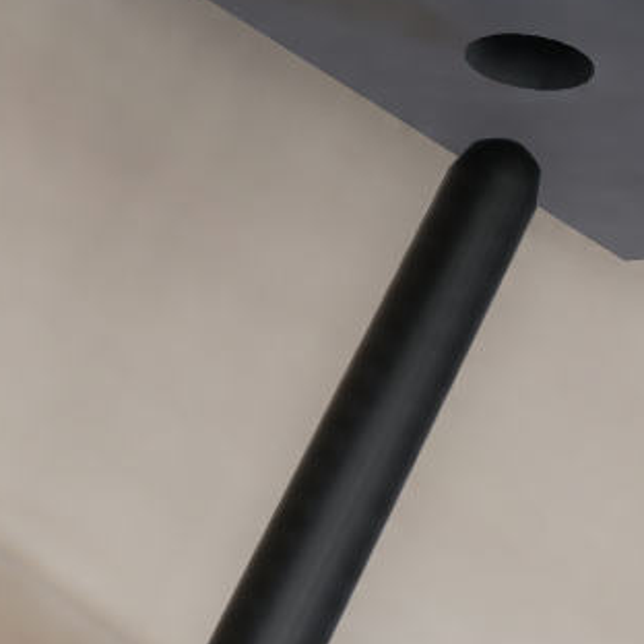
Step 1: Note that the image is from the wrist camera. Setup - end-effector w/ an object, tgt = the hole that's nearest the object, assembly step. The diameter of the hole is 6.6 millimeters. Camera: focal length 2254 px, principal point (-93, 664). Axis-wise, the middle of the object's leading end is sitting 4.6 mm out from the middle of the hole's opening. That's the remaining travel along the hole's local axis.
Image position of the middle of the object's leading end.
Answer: (511, 147)
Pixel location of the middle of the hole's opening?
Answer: (528, 62)
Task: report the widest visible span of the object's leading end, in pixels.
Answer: 86
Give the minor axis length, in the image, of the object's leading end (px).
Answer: 36
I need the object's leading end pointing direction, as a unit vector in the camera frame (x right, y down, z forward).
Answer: [0.45, -0.89, 0.10]
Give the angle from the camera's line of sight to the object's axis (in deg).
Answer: 66
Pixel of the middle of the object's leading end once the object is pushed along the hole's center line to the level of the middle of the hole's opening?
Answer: (531, 62)
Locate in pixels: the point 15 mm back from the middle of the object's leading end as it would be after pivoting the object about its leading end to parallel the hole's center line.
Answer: (446, 428)
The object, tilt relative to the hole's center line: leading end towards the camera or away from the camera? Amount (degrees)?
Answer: 3 degrees away
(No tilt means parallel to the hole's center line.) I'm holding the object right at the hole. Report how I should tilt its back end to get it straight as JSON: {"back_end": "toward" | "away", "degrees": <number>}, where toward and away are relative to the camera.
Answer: {"back_end": "away", "degrees": 3}
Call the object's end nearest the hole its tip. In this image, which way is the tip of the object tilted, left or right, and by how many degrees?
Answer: Right, 12 degrees
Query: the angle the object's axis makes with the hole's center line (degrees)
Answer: 13
